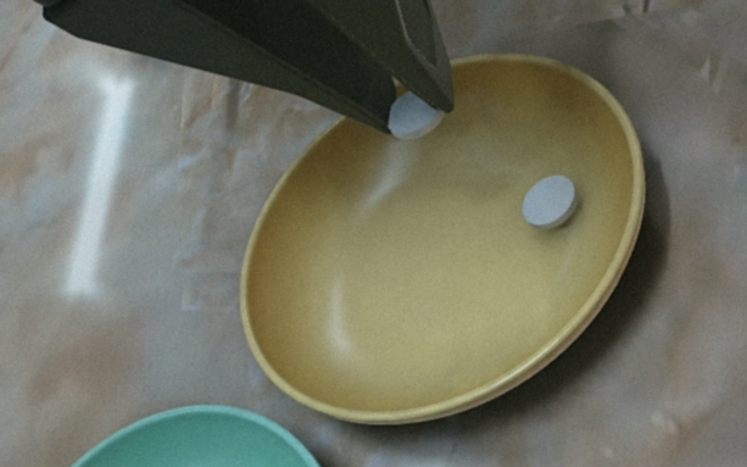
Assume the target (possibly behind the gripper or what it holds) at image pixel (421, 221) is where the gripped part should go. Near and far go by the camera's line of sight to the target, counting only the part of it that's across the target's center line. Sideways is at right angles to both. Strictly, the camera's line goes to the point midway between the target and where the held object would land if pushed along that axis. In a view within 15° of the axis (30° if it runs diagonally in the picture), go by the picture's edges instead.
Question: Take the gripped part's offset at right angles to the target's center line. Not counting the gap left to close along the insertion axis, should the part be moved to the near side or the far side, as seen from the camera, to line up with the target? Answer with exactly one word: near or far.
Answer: near
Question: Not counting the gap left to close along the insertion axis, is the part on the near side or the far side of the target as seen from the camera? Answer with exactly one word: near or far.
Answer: far
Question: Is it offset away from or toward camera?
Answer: Away
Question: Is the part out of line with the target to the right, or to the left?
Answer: right
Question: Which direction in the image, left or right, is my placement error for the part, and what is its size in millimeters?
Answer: Right, 13 mm
